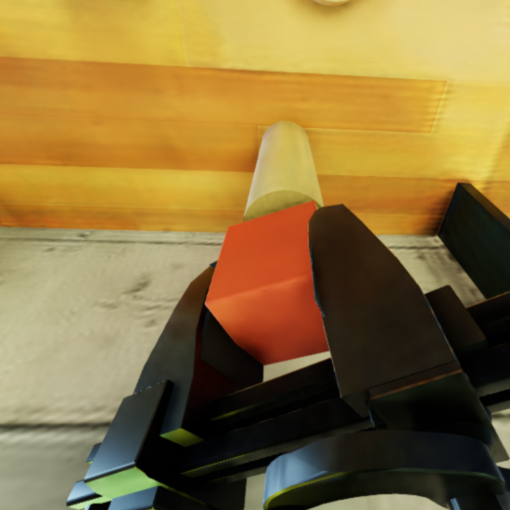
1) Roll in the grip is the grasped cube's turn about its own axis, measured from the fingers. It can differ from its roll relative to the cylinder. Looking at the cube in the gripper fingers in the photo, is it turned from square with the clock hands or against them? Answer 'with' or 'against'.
with
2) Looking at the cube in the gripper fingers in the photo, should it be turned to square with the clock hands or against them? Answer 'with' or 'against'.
against
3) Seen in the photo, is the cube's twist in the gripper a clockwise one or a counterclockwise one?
It's a clockwise twist.
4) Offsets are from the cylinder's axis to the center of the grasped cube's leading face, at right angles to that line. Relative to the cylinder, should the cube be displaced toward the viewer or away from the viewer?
Toward the viewer
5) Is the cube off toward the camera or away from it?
away
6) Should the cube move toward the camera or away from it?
toward
